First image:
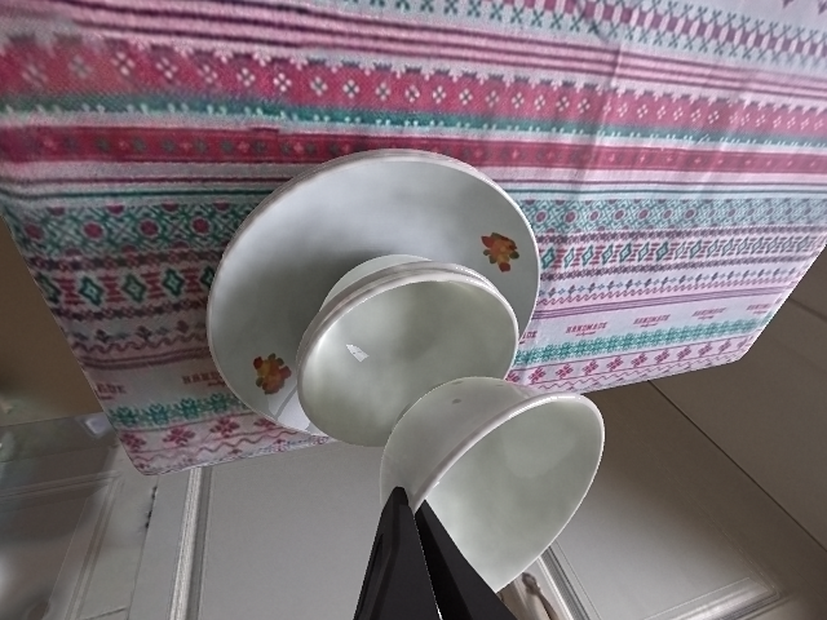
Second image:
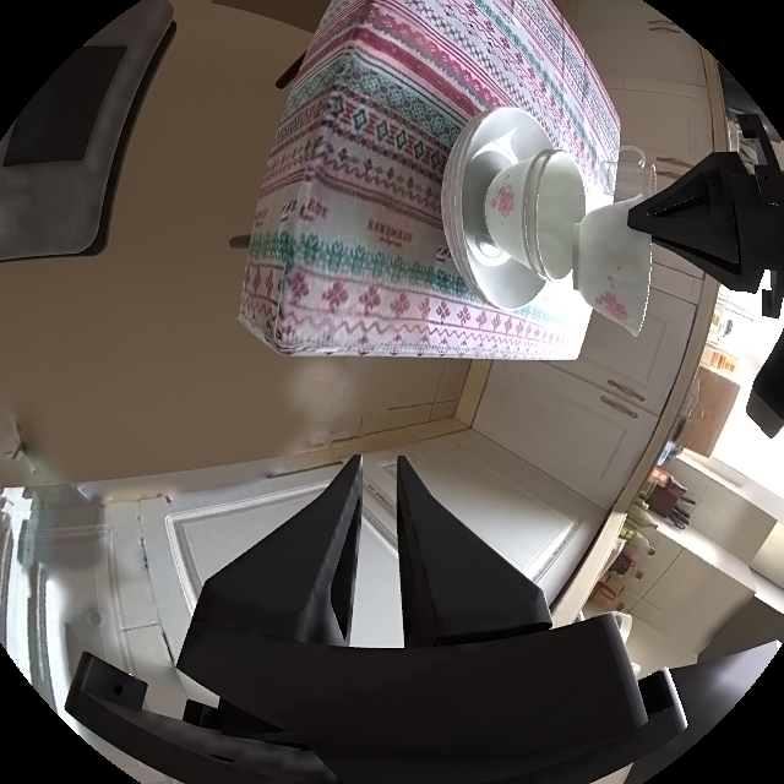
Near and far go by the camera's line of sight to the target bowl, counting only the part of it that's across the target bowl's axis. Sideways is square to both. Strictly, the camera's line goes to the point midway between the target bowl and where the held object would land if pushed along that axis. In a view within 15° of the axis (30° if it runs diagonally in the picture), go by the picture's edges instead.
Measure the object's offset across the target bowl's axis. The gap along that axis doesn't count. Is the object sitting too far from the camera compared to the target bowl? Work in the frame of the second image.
Yes
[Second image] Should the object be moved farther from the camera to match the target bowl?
No
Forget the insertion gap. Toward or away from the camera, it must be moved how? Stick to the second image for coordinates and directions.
Toward the camera
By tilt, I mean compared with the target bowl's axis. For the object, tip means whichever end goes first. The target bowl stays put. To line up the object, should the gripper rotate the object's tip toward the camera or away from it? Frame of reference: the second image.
Rotate the tip 14° away from the camera.
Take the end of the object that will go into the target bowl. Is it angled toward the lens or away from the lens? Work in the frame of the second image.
Toward the lens
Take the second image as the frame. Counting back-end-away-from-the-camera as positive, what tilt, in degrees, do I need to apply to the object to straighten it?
-14 degrees
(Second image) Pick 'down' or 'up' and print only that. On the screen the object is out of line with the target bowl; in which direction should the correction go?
up
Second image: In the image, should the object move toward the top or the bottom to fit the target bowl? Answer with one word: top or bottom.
top
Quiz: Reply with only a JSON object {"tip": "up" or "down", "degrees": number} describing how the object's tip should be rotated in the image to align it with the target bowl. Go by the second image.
{"tip": "up", "degrees": 6}
